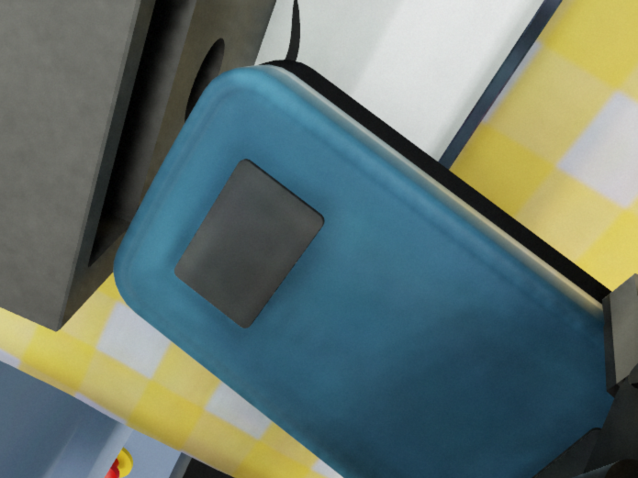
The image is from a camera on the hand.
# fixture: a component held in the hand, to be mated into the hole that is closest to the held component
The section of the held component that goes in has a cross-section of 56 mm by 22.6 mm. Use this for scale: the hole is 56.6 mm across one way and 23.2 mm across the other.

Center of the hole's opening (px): [143, 128]
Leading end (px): [181, 162]
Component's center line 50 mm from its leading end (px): [386, 320]
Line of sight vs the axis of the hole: 74°
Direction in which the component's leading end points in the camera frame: [-0.79, -0.61, 0.07]
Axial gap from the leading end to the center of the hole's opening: 1.0 cm
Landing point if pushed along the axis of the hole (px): [136, 143]
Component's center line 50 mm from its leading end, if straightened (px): [416, 265]
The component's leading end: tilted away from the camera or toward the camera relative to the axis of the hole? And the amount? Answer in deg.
Away, 5°
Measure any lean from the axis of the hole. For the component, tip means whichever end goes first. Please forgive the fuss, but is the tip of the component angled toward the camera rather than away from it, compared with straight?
No
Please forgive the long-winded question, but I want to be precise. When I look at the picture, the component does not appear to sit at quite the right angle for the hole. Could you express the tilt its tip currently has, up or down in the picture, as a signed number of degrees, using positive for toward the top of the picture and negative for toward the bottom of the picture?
+14°
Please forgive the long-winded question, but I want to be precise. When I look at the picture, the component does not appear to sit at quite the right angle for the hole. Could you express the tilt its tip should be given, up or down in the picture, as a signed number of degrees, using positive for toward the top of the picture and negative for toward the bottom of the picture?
-14°
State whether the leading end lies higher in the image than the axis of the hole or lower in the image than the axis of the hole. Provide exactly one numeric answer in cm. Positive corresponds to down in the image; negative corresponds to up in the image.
0.3
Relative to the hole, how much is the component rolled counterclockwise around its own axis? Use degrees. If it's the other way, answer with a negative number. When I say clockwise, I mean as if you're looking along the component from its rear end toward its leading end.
-1
